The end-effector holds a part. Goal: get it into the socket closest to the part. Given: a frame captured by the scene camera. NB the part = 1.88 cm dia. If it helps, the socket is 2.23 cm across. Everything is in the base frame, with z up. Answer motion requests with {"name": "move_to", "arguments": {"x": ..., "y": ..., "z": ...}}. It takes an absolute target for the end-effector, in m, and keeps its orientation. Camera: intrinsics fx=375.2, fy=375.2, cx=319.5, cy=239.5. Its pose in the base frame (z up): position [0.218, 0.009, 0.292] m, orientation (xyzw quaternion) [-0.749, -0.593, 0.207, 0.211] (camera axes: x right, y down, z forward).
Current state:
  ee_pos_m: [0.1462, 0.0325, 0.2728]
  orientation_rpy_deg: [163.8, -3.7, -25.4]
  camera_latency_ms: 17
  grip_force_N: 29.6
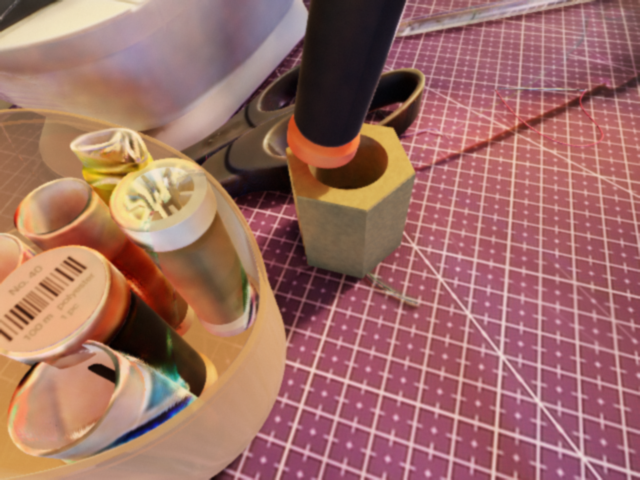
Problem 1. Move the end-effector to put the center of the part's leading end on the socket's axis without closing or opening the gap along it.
{"name": "move_to", "arguments": {"x": 0.1478, "y": 0.0392, "z": 0.2728}}

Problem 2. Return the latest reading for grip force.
29.6 N

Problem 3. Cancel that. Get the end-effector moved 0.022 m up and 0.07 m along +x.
{"name": "move_to", "arguments": {"x": 0.2162, "y": 0.0325, "z": 0.2948}}
